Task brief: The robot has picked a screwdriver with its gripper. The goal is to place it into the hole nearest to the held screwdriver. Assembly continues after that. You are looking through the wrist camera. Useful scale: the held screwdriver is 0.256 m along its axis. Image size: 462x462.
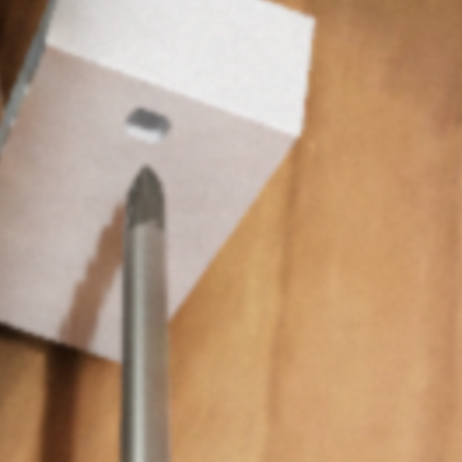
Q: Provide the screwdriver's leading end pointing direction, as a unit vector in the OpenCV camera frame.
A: [0.04, -0.71, 0.71]
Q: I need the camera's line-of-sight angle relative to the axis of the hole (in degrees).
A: 47
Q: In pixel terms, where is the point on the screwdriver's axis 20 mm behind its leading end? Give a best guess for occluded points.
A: (144, 266)
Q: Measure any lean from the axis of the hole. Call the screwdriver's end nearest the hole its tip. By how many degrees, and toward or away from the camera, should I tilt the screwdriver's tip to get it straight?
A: 8 degrees, toward the camera.
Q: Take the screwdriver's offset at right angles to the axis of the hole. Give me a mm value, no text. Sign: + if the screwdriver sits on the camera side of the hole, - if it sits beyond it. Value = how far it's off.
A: -5
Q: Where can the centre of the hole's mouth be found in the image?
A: (147, 126)
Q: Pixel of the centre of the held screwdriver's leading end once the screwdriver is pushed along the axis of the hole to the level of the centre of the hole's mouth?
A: (148, 151)
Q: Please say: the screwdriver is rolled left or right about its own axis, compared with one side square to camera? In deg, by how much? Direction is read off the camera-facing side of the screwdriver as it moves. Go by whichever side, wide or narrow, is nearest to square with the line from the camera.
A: Can't tell exactly from this view: somewhere between 12 deg right and 44 deg right. I'd look again from closer, or from another side.
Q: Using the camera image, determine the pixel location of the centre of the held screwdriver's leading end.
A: (145, 166)
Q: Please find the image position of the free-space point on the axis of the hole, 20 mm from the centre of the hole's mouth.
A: (124, 234)
